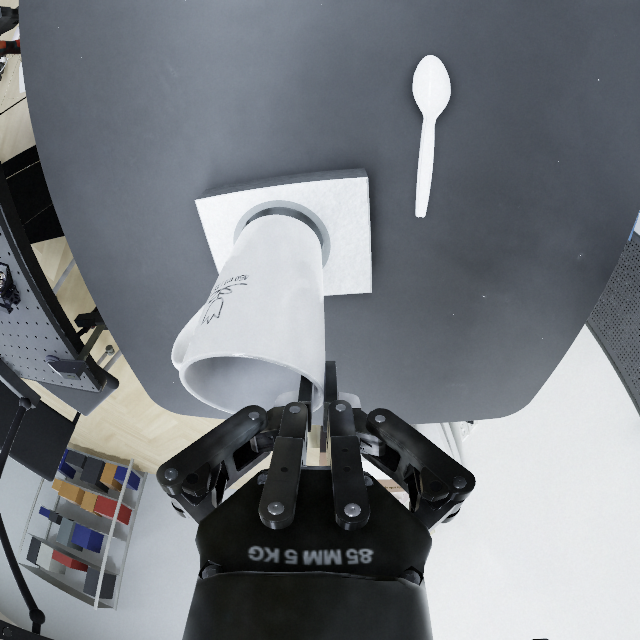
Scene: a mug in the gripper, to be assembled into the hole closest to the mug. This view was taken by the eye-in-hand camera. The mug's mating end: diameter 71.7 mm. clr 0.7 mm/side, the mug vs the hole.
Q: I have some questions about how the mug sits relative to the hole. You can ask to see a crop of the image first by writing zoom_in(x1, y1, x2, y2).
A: zoom_in(130, 140, 470, 480)
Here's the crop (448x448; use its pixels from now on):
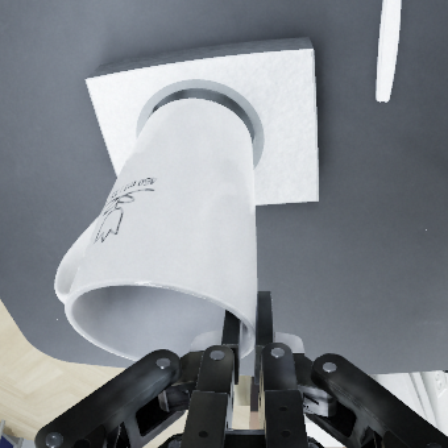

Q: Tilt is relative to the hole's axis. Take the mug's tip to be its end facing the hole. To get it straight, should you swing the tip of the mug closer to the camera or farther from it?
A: farther

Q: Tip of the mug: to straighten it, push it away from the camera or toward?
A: Away

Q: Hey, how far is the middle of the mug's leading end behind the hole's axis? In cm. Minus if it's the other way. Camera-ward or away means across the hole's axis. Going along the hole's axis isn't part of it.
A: -0.39

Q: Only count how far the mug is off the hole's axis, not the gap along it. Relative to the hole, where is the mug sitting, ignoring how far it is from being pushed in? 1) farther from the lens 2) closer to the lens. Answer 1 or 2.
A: 2
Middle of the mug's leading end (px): (196, 143)
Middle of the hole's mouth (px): (199, 139)
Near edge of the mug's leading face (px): (209, 99)
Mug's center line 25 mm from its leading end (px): (191, 170)
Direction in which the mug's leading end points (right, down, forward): [0.04, -0.78, 0.62]
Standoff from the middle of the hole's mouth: 1.21 cm
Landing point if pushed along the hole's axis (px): (199, 134)
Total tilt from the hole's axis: 10°
